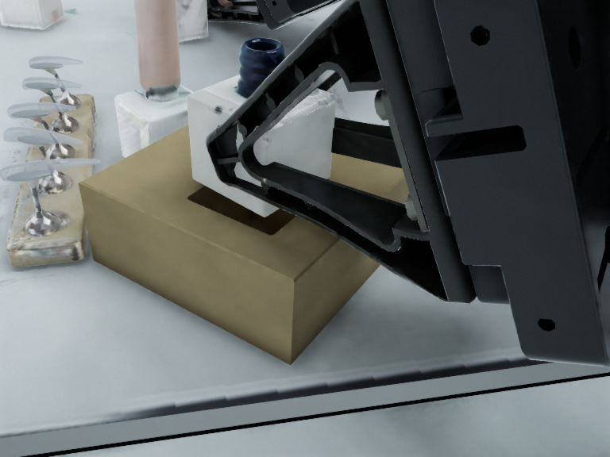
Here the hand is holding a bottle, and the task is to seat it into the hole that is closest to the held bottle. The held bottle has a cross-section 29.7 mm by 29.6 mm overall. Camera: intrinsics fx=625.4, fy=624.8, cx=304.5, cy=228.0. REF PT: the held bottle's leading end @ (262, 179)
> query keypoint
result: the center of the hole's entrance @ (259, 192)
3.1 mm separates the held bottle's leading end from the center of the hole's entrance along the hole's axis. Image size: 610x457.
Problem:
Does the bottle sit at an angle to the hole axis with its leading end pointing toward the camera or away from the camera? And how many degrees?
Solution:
0°

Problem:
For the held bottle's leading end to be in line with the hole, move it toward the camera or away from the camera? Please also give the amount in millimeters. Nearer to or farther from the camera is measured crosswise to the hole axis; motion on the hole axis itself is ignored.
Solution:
2 mm toward

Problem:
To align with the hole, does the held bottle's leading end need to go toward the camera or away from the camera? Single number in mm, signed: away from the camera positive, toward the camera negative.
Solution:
-2

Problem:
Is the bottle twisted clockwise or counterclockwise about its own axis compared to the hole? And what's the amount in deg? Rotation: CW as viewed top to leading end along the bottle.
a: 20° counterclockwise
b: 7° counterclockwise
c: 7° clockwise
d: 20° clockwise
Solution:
c

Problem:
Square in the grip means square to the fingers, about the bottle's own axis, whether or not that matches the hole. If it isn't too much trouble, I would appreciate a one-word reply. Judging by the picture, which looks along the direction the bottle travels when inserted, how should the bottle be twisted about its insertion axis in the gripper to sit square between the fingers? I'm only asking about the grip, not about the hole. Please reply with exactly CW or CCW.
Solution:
CCW

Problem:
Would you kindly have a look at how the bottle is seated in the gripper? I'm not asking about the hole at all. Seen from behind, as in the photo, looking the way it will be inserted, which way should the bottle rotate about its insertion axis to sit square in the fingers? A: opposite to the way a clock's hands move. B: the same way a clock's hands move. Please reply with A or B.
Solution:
A

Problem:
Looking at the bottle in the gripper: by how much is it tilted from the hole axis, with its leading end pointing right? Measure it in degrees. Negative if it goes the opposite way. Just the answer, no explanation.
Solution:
0

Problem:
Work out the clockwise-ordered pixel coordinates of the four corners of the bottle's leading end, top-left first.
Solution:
(190, 180), (260, 145), (331, 178), (264, 220)

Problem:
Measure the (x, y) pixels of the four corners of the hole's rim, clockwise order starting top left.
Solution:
(185, 198), (249, 156), (331, 186), (272, 236)

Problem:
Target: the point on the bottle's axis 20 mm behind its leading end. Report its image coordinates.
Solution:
(262, 118)

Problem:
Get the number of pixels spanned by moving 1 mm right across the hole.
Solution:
3.4

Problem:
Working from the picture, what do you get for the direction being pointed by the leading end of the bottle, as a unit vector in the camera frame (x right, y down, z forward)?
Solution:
[-0.04, 0.80, 0.59]

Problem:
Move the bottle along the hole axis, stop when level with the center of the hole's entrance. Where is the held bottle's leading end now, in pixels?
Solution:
(262, 188)

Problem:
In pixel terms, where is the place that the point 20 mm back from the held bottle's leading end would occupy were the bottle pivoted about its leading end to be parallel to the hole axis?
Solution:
(262, 118)
